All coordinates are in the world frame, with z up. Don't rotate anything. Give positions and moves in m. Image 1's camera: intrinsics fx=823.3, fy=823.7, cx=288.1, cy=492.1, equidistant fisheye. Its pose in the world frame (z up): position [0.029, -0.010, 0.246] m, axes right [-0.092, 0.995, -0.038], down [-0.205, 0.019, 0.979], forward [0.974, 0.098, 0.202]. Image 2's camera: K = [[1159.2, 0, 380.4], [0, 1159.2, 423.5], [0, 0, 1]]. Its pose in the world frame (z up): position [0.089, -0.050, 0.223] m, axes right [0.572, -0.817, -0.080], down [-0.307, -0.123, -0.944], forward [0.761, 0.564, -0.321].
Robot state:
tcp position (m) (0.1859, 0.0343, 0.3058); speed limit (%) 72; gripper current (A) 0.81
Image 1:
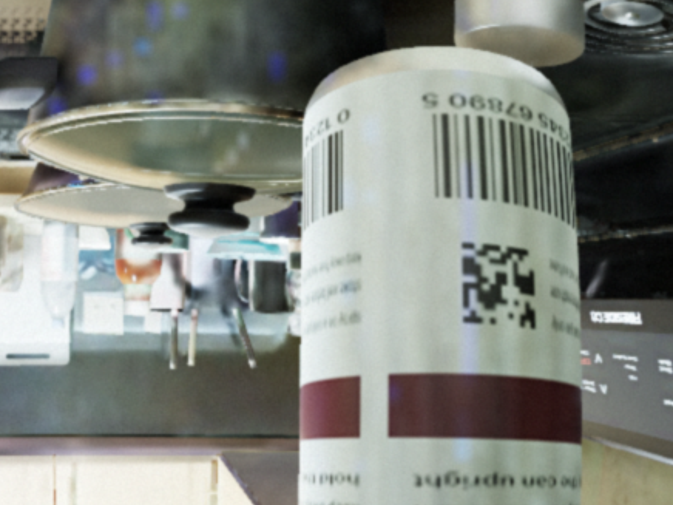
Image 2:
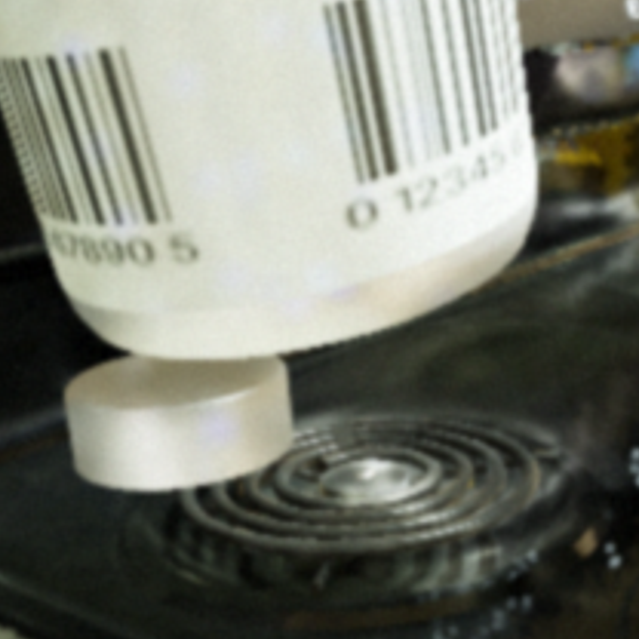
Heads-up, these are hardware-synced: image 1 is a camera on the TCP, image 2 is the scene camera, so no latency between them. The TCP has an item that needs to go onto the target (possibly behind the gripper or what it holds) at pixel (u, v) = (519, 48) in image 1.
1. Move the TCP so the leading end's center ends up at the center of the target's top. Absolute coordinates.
(0.1776, 0.0493, 0.2941)
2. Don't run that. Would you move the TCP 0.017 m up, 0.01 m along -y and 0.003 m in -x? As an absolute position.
(0.1829, 0.0243, 0.3228)
